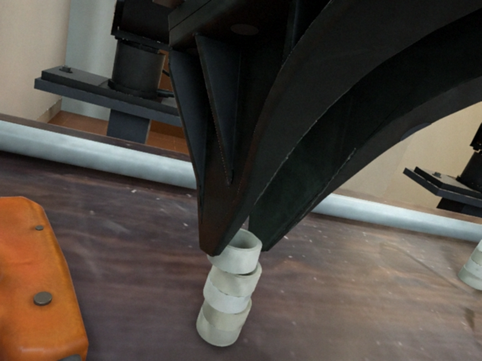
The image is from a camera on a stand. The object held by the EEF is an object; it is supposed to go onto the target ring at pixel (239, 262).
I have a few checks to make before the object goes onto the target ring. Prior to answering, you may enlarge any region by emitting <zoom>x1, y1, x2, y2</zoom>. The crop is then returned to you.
<zoom>160, 180, 290, 310</zoom>
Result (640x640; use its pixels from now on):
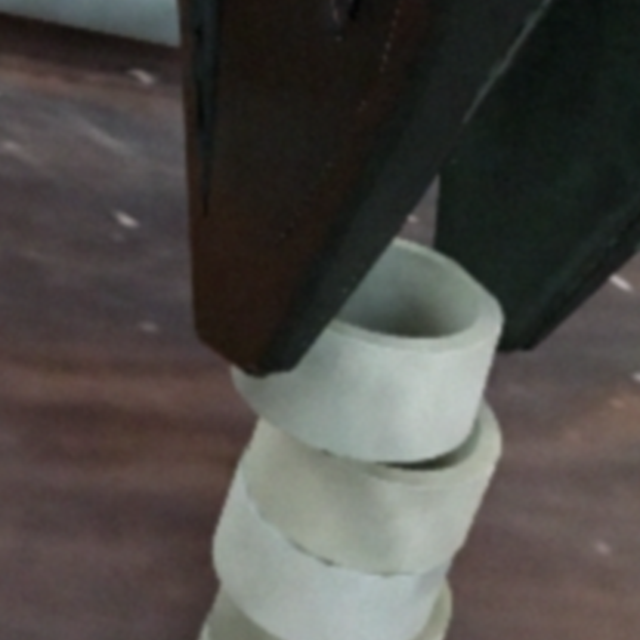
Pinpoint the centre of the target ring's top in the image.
[389, 405]
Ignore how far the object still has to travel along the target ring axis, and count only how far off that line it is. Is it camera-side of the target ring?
Yes.
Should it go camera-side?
No.
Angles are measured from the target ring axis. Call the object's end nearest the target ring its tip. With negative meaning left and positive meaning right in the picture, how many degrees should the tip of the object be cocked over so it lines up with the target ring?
-4°
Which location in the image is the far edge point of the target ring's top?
[410, 345]
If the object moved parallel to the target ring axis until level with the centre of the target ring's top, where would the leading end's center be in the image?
[340, 423]
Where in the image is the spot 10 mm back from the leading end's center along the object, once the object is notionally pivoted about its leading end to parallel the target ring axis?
[387, 295]
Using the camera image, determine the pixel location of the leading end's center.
[352, 392]
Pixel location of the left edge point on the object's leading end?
[234, 355]
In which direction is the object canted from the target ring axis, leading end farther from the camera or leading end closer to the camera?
closer
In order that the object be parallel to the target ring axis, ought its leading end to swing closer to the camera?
no
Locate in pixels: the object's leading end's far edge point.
[374, 338]
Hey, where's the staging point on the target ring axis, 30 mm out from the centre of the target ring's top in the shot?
[497, 114]
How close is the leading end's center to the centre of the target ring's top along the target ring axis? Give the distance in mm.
3.4 mm
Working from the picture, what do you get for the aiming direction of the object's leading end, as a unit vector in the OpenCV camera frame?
[-0.24, 0.93, 0.28]
